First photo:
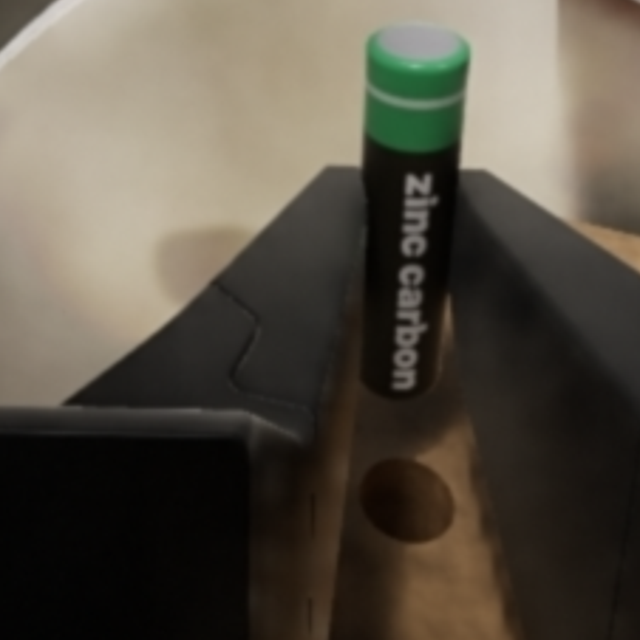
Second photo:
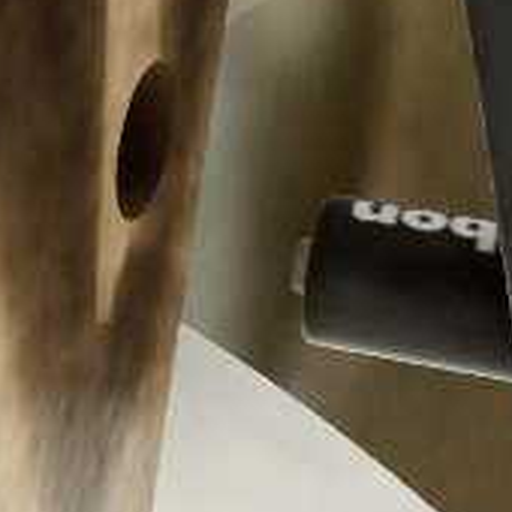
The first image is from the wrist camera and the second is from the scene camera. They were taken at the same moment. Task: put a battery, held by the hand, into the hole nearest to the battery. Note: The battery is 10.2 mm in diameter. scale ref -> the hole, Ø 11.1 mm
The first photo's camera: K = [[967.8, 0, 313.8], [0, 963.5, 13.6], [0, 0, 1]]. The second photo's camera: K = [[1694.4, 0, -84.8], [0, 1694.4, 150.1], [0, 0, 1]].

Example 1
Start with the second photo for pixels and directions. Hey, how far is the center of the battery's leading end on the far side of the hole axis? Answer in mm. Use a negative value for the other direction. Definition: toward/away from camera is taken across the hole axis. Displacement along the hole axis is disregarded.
6

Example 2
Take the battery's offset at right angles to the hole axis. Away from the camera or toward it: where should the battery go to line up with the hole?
Toward it

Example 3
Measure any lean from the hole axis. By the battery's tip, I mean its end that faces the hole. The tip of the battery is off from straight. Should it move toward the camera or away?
away

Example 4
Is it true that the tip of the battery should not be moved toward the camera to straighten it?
Yes
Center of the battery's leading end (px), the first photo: (395, 376)
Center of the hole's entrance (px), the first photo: (406, 499)
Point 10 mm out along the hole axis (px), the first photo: (421, 437)
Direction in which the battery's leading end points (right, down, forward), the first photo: [-0.02, 0.91, 0.42]
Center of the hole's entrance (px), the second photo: (145, 141)
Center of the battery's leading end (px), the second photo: (297, 264)
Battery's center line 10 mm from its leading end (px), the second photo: (448, 290)
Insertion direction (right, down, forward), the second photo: [-0.89, -0.19, 0.42]
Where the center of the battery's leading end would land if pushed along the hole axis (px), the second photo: (151, 231)
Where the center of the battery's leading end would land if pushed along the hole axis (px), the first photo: (381, 439)

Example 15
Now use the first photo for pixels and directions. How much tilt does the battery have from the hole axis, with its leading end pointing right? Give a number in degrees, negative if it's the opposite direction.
6
